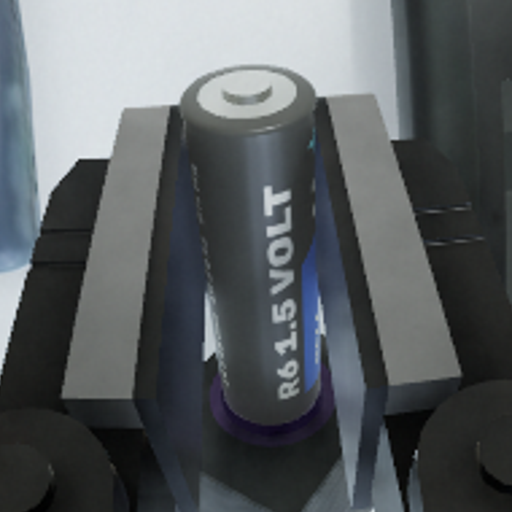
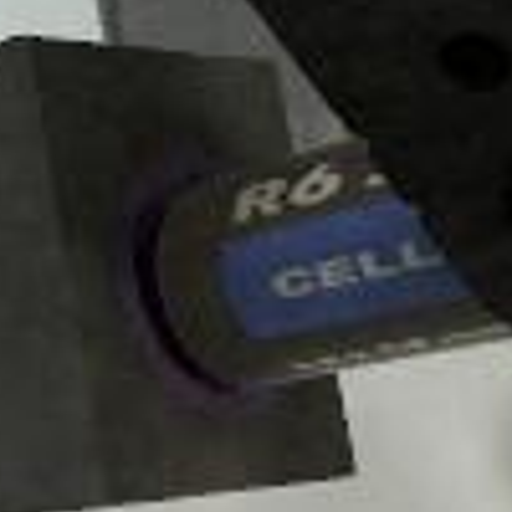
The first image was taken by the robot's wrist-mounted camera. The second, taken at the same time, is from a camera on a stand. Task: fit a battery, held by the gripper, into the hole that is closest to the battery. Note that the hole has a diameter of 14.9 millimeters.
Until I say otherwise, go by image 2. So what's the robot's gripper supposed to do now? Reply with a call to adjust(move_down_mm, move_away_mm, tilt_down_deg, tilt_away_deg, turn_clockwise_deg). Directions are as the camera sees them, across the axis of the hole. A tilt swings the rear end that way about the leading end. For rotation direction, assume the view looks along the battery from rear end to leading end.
adjust(-0.5, -0.4, 0, 0, 0)
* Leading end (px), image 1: (271, 388)
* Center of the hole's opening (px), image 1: (272, 393)
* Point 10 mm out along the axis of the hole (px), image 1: (269, 350)
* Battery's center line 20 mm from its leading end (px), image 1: (263, 293)
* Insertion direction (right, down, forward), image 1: [0.03, 0.84, 0.54]
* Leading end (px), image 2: (221, 285)
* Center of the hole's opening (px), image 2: (210, 281)
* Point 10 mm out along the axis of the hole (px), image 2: (339, 249)
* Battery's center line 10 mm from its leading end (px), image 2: (352, 254)
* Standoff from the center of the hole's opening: 0.5 mm
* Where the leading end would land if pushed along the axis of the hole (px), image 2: (216, 287)
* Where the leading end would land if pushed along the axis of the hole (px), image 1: (271, 390)
